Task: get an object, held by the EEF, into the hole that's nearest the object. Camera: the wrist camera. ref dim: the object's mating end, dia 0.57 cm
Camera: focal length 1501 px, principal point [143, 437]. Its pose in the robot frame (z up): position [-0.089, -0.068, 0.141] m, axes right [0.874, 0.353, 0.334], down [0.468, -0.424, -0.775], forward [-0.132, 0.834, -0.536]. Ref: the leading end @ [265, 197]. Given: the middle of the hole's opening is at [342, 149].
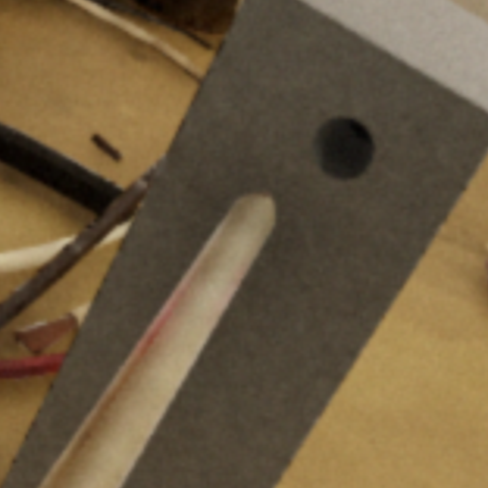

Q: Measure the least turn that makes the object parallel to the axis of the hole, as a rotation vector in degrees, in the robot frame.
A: [2, 0, -5]
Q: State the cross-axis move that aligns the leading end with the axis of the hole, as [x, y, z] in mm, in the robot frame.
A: [5.7, 0.0, 7.8]
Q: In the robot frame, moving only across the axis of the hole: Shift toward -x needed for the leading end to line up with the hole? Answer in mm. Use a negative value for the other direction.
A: -6
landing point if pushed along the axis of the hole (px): [281, 180]
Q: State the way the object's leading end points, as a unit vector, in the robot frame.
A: [-0.09, 0.99, -0.04]
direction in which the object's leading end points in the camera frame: [0.26, -0.44, 0.86]
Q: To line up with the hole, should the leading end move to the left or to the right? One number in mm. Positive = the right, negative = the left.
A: 8
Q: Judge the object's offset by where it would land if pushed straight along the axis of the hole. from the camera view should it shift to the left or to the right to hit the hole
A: to the right
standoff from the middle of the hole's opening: 8 mm
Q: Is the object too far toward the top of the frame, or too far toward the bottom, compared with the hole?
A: Too far toward the bottom
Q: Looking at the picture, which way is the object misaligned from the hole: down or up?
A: Down
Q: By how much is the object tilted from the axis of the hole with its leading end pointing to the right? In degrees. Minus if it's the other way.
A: -6
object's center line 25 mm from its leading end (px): [224, 261]
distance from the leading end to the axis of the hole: 10 mm
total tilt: 6°
